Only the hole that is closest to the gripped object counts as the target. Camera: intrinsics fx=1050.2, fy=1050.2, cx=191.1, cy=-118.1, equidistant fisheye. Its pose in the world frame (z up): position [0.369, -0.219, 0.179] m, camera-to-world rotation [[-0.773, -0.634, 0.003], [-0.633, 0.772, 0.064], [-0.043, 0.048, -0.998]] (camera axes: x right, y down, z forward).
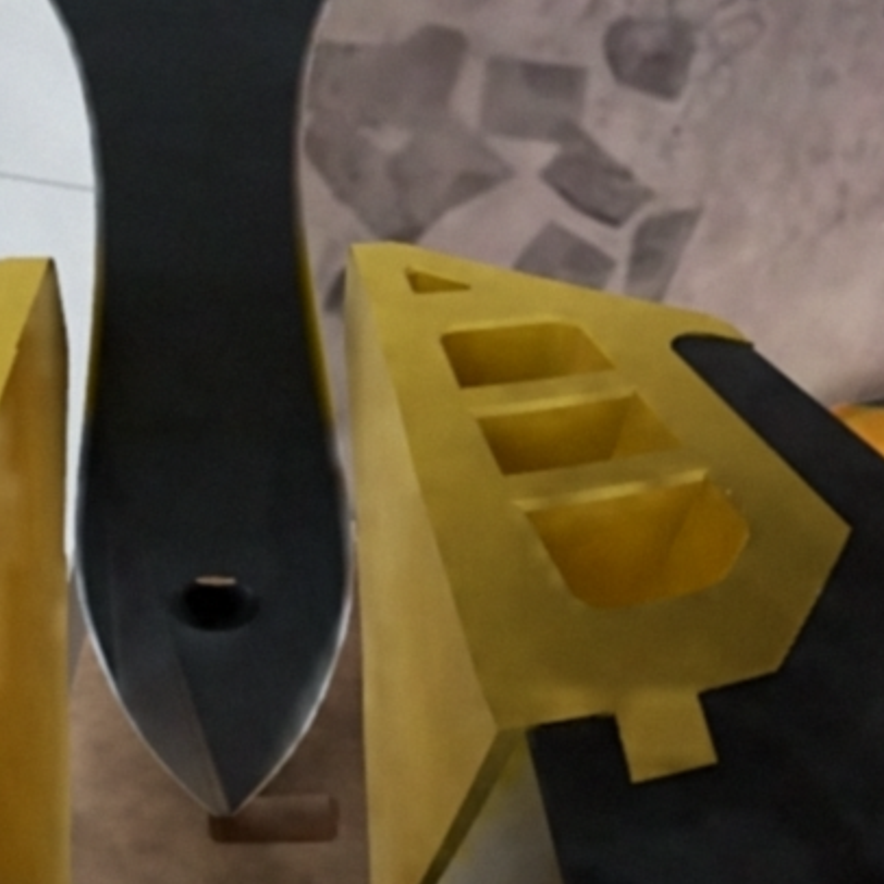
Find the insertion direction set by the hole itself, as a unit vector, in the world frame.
[-0.66, 0.75, 0.00]
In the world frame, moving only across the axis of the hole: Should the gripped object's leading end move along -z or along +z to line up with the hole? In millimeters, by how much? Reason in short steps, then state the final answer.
Move right ≈ 6.8 mm, along [-0.75, -0.66, -0.02]
Move farther from the camera ≈ 0.7 mm, along [0.01, 0.01, -1.00]
z: 6.8 × -0.02 + 0.7 × -1.0 = -0.8 mm
Answer: -z, 0.8 mm
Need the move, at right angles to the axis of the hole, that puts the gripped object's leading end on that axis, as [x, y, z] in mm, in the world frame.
[-5.1, -4.5, -0.8]
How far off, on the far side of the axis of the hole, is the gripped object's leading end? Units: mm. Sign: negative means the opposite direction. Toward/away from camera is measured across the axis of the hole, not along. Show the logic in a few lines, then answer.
Leading end at (224, 805), hole at (273, 819)
Gap along the axis ≈ 5.1 mm
Pushed straight in, it lands at (225, 824)
Its miss has a component of 3.5 px closer to the camera
Scale that way ≈ 5.0 px/mm
Offset = 3.5 / 5.0 = 0.7 mm
Answer: -0.7
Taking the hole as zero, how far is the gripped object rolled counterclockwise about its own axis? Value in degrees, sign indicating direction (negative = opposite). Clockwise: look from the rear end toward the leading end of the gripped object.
+1
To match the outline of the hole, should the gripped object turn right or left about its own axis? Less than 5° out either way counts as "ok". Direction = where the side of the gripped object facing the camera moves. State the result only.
ok
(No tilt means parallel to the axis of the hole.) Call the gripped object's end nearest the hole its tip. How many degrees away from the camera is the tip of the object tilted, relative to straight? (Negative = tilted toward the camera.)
7°
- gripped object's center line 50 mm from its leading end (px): (215, 593)
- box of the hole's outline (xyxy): [205, 794, 341, 843]
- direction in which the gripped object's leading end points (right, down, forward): [0.04, 0.99, 0.17]
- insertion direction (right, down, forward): [0.04, 1.00, 0.05]
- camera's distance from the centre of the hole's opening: 17.0 cm
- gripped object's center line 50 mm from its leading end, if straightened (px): (213, 559)
